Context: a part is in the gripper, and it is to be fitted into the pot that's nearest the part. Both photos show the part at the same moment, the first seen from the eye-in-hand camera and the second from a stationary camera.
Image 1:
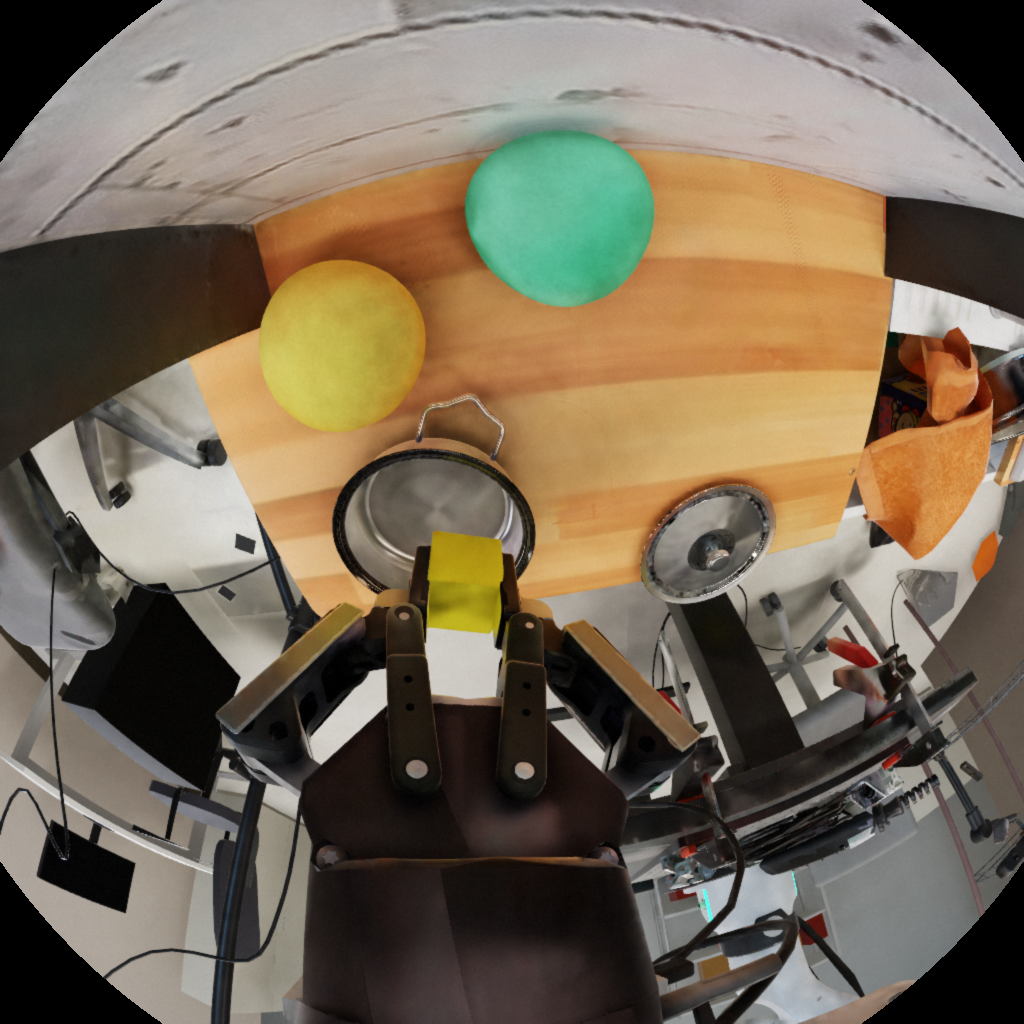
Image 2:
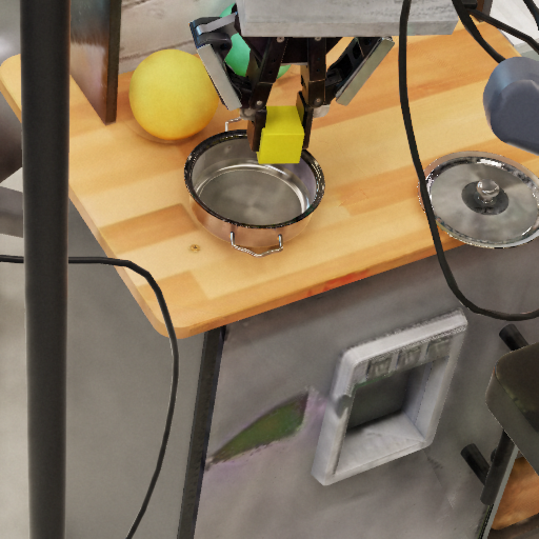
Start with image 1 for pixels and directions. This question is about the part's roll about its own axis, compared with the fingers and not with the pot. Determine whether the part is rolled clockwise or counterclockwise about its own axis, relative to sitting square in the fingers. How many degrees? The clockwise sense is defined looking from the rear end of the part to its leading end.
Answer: Clockwise, 3°
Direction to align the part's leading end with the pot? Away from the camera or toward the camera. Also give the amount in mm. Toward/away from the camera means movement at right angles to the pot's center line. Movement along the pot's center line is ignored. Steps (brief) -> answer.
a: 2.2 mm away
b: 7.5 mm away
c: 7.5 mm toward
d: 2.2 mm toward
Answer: Image 1: leading end at x=462, y=559, pot at x=432, y=542
Image 2: leading end at x=275, y=149, pot at x=254, y=177
Let g be the gap along the axis, d the offset away from image 1's camera, and s the offset to the right in image 1
s ≈ 14.6 mm
In image 1 it looks 5.7 mm out along the axis: 0.64 g + 0.77 d - 0.04 s = 5.7
In image 2 it looks 21.6 mm out along the axis: 0.72 g - 0.66 d + 0.21 s = 21.6
Solving: g = 18.9 mm, d = -7.5 mm
Answer: b
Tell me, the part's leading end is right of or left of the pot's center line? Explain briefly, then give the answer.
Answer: Leading end at x=462, y=559, pot at x=432, y=542
Gap along the axis ≈ 18.8 mm
Pushed straight in, it lands at x=463, y=532
Its miss has a component of 30.2 px right
Scale that way ≈ 2.08 px/mm
Offset = 30.2 / 2.08 = 14.5 mm
Answer: Right
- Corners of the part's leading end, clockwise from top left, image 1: x=433, y=529, x=501, y=538, x=488, y=585, x=426, y=578
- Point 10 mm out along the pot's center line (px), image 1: x=430, y=555
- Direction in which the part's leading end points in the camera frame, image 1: [-0.07, -0.59, 0.80]
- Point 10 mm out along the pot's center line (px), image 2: x=256, y=167
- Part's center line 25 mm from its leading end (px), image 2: x=280, y=123
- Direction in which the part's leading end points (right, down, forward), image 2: [-0.12, 0.67, 0.73]
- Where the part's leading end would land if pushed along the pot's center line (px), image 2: x=272, y=168
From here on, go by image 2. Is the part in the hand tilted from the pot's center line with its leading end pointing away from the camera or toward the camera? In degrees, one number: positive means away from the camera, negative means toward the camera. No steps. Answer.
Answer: 1
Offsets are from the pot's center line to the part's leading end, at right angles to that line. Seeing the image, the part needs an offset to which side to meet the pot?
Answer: The left
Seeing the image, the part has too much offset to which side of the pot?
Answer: The right
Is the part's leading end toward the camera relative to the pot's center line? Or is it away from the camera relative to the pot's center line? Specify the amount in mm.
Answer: Away, 11.6 mm
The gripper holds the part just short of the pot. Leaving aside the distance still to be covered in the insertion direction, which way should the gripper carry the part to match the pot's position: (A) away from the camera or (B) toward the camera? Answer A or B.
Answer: B
